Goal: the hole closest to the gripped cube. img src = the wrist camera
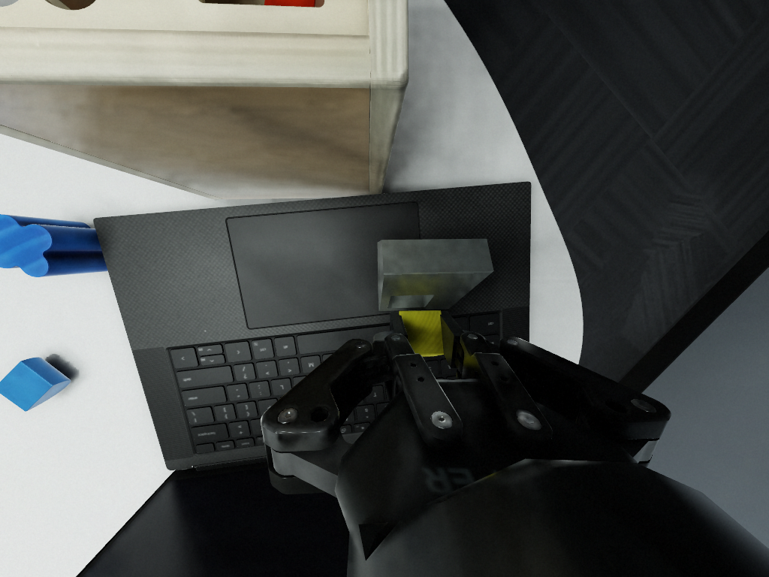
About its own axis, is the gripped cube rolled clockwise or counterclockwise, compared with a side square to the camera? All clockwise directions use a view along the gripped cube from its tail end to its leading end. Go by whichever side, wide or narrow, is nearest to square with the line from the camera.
Clockwise
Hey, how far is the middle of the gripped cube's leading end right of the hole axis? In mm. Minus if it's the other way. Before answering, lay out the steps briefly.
Leading end at (416, 314), hole at (409, 302)
Gap along the axis ≈ 8.8 mm
Pushed straight in, it lands at (415, 303)
Its miss has a component of 5.8 px right
Scale that way ≈ 1.35 px/mm
Offset = 5.8 / 1.35 = 4.3 mm
Answer: 4.3
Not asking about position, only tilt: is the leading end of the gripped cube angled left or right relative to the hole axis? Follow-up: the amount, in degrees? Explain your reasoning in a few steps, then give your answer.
Leading end at (416, 314)
20 mm back along its center line: (418, 342)
If it were straight, that would be at (418, 342)
The difference has a component of 0.9 px left
At about 1.41 px/mm, that's 0.9 / 1.41 = 0.6 mm
Its tail end leans asin(0.6 / 20) = 2° that way, so its leading end points right
Answer: Right, 2°
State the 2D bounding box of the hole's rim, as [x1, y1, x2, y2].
[387, 294, 434, 308]
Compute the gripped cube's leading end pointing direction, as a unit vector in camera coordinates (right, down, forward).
[-0.02, -0.95, 0.31]
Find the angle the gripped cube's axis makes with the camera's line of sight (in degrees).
78°
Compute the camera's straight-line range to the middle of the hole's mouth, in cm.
17.5 cm
